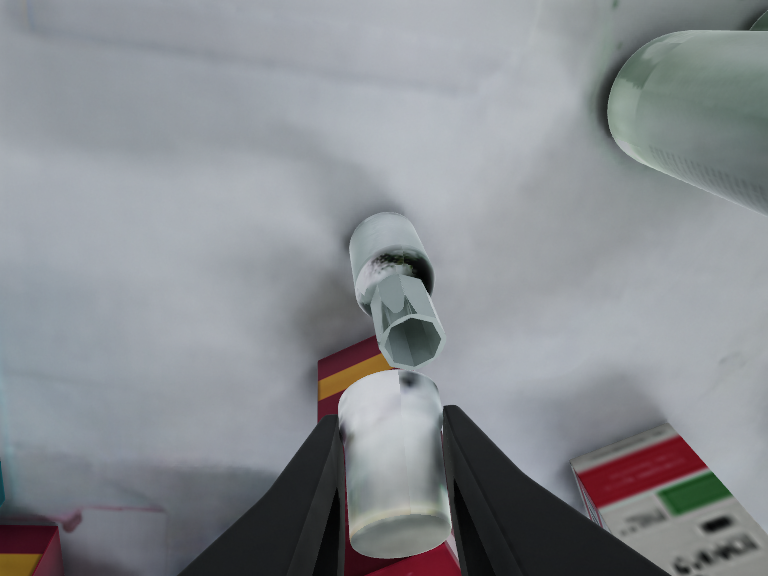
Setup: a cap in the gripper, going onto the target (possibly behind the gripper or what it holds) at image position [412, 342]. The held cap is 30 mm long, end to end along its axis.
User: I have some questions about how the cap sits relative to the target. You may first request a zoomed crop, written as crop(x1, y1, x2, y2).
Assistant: crop(170, 216, 530, 576)
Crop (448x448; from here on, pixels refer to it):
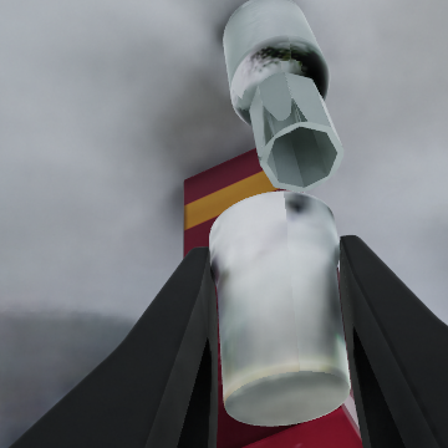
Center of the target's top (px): (301,157)
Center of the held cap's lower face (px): (271,227)
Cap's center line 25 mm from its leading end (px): (284,369)
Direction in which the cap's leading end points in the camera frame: [-0.07, -0.68, 0.73]
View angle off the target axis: 33°
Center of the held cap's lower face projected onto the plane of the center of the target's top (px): (258,160)
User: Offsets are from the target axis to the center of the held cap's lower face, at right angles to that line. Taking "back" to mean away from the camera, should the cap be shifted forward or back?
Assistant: back
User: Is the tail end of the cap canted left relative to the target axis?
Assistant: Yes
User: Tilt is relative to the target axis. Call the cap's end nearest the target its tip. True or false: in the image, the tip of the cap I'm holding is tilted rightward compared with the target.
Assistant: True
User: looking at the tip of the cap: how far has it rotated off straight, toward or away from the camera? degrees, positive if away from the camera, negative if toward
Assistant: -16°
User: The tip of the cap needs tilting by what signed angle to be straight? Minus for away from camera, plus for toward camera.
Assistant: -16°
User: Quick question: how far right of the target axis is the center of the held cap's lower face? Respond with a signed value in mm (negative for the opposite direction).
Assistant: -8.6
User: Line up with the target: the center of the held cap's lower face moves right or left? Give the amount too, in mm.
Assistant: Right, 8.6 mm
